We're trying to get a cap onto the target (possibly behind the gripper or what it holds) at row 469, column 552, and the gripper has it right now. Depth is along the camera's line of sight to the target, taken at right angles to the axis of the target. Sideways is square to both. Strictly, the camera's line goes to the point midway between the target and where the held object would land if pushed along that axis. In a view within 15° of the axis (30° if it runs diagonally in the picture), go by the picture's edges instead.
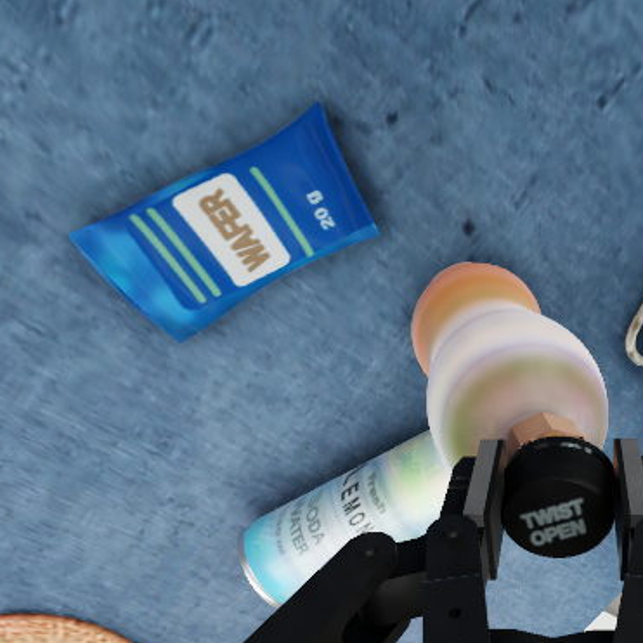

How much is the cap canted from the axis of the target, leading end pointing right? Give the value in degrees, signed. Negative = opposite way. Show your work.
Leading end at (559, 481)
10 mm back along its center line: (558, 504)
If it were straight, that would be at (568, 497)
The difference has a component of 11.8 px left
At about 3.58 px/mm, that's 11.8 / 3.58 = 3.3 mm
Its back end leans asin(3.3 / 10) = 19° that way, so its leading end points right
=> 19

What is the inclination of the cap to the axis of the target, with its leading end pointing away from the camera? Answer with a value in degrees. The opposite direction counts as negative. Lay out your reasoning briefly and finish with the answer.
Leading end at (559, 481)
10 mm back along its center line: (558, 504)
If it were straight, that would be at (568, 497)
The difference has a component of 1.7 px away from the camera
At about 2.98 px/mm, that's 1.7 / 2.98 = 0.6 mm
Its back end leans asin(0.6 / 10) = 3° that way, so its leading end points toward the camera
=> -3

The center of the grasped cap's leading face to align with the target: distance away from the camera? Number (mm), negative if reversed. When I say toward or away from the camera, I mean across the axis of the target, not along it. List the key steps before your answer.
Leading end at (559, 481), target at (552, 469)
Gap along the axis ≈ 8.7 mm
Pushed straight on, it lands at (552, 467)
Its miss has a component of 1.8 px toward the camera
Scale that way ≈ 2.82 px/mm
Offset = 1.8 / 2.82 = 0.6 mm
=> 0.6

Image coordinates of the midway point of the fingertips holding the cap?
(559, 476)

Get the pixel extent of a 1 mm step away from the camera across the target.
2.8

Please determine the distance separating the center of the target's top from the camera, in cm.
19.3 cm

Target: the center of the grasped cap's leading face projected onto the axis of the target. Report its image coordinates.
(560, 483)
